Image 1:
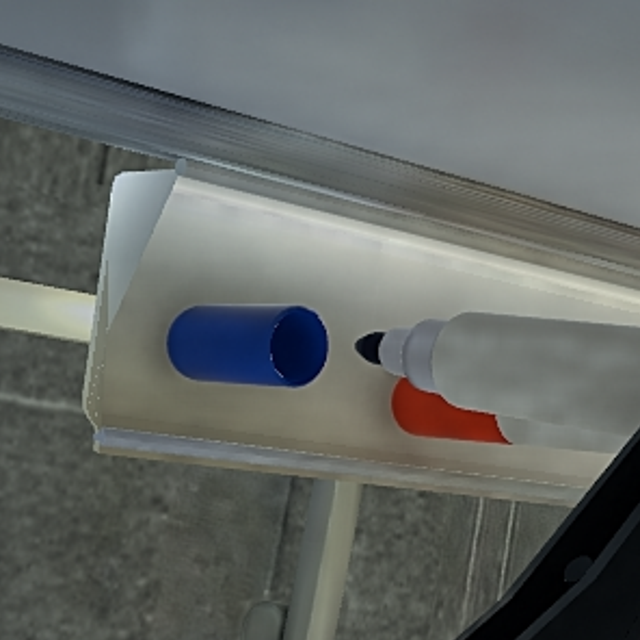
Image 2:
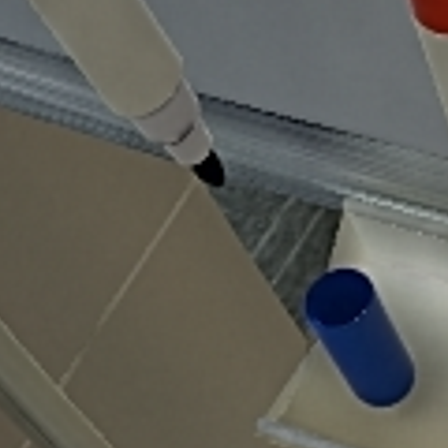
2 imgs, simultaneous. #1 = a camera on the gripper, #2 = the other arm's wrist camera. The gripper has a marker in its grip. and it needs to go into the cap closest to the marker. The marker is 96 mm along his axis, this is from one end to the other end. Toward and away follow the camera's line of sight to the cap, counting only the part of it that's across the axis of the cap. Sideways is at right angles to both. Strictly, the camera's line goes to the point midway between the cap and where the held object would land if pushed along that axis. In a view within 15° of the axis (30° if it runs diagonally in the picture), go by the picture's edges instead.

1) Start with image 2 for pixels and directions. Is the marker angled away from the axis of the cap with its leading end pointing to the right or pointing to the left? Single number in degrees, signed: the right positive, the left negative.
4.9

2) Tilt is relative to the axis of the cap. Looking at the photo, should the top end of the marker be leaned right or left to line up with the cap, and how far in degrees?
Right, 4.9°

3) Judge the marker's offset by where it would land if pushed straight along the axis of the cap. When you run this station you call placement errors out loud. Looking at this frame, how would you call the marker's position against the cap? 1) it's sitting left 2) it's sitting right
1

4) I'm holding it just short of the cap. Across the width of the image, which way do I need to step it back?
To the right.

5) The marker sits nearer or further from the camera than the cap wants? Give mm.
Further, 8 mm.

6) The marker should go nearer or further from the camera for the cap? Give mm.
Nearer, 8 mm.
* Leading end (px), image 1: (359, 345)
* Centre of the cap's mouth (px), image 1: (298, 346)
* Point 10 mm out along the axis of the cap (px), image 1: (349, 350)
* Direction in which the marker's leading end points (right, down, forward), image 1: [-0.68, -0.04, 0.74]
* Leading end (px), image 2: (221, 184)
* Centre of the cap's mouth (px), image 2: (338, 298)
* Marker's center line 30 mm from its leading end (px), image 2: (107, 29)
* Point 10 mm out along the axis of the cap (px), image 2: (313, 257)
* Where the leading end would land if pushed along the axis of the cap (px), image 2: (281, 281)
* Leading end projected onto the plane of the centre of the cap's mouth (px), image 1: (239, 337)

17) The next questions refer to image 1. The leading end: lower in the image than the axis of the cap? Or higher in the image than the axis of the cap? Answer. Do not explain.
Higher

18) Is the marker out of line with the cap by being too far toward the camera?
Yes

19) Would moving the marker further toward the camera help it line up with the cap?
No
